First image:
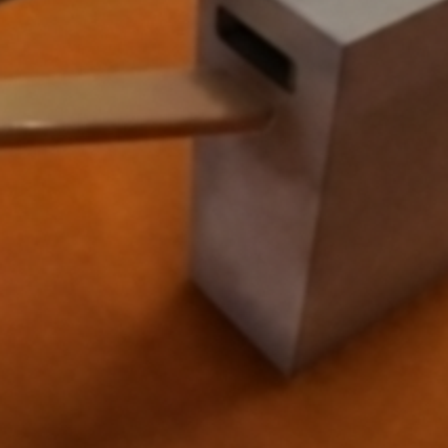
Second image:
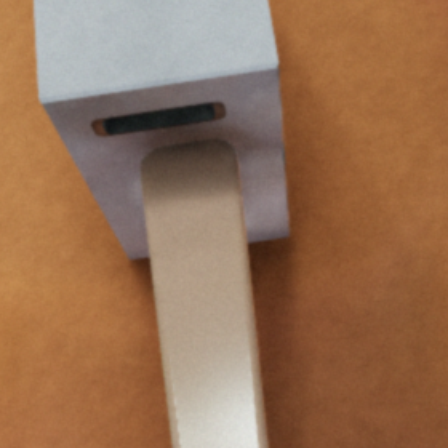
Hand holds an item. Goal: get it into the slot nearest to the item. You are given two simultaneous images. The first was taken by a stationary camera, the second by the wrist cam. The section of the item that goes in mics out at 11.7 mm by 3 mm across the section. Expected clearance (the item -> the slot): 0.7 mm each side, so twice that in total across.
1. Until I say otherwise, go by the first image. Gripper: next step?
Tilt the item's back end 14° toward the bottom of the picture and 16° further from the camera, pivoting on its leading end. Move the item 5.4 mm toward the top of the picture and 1.8 mm nearer to the camera. Then slide it straight in.
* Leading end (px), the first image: (252, 97)
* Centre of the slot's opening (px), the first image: (254, 48)
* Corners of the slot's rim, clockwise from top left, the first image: (222, 9), (291, 60), (287, 90), (221, 38)
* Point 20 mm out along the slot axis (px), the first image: (116, 106)
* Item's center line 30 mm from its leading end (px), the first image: (49, 111)
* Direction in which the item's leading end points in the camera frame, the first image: [0.71, 0.04, 0.70]
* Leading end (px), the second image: (187, 148)
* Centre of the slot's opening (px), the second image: (159, 119)
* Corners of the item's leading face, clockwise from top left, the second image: (141, 146), (229, 132), (232, 149), (145, 163)
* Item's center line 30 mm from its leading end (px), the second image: (211, 368)
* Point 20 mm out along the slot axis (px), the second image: (177, 288)
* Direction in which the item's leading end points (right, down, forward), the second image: [-0.08, -0.64, 0.77]
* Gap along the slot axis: 2.0 mm
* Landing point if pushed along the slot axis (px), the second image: (185, 132)
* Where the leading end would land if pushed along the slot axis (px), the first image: (264, 91)
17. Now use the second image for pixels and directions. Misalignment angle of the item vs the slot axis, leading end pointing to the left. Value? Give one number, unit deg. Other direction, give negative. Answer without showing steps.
-1
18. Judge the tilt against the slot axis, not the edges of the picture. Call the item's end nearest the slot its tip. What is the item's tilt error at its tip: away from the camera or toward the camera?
The tip is off by 21° away from the camera.
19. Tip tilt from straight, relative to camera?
21° away from the camera.
